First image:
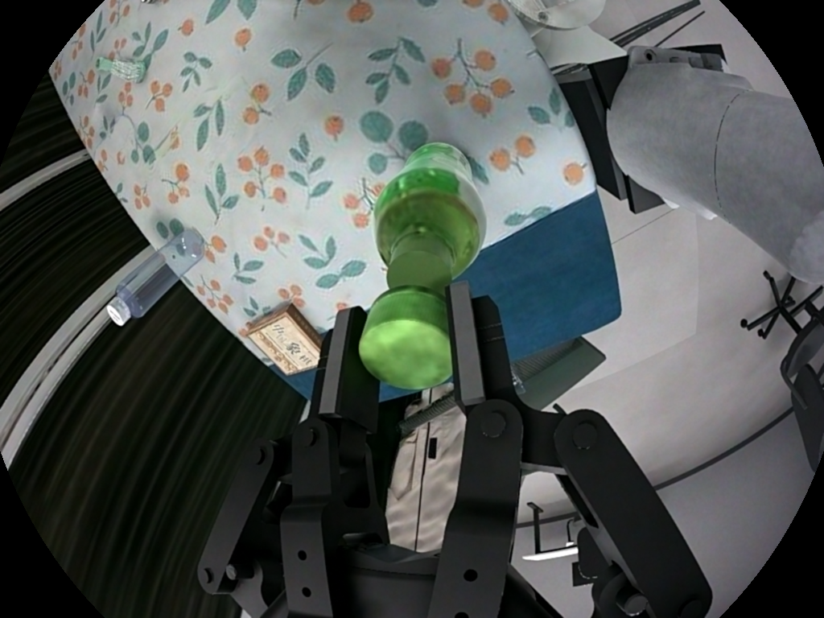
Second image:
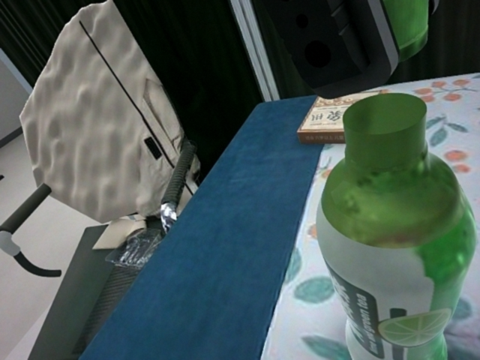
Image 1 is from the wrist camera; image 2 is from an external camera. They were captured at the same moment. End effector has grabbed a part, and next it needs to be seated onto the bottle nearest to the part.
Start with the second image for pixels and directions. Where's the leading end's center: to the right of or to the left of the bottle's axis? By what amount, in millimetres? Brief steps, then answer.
Leading end at (367, 50), bottle at (382, 111)
Gap along the axis ≈ 20.6 mm
Pushed straight on, it lands at (372, 110)
Its miss has a component of 9.7 px to the left
Scale that way ≈ 3.3 px/mm
Offset = 9.7 / 3.3 = 2.9 mm
=> 2.9 mm left

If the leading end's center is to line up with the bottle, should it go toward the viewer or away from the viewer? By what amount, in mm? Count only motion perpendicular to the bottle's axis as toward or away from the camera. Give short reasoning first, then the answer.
The second image: leading end at (367, 50), bottle at (382, 111)
The first image: leading end at (413, 323), bottle at (418, 280)
Let g be the gap along the axis, d the offset away from the second image's camera, and s the offset to the right in the second image
s ≈ -2.9 mm
In the second image it looks 18.7 mm out along the axis: 0.86 g + 0.51 d + 0.01 s = 18.7
In the first image it looks 0.8 mm across the axis (right is positive): -0.67 d - 0.74 s = 0.8
Solving: g = 20.6 mm, d = 2.0 mm
=> 2.0 mm toward

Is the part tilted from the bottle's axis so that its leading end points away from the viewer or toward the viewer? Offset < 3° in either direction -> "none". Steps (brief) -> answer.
If it were straight, the part would be seen about 70° from end-on
It's seen about 69° from end-on
Its back end leans 70 - 69 = 1° toward the viewer, so its leading end points away from the viewer
=> none
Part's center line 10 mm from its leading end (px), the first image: (410, 343)
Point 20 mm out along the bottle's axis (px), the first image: (413, 313)
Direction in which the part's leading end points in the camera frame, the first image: [0.11, -0.60, 0.80]
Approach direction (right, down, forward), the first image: [0.11, -0.62, 0.78]
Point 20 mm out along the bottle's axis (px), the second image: (378, 52)
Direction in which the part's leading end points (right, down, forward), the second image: [0.33, 0.72, 0.61]
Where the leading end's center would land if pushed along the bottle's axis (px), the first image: (419, 288)

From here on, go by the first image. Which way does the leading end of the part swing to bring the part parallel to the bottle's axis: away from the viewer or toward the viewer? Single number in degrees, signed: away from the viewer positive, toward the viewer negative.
-1
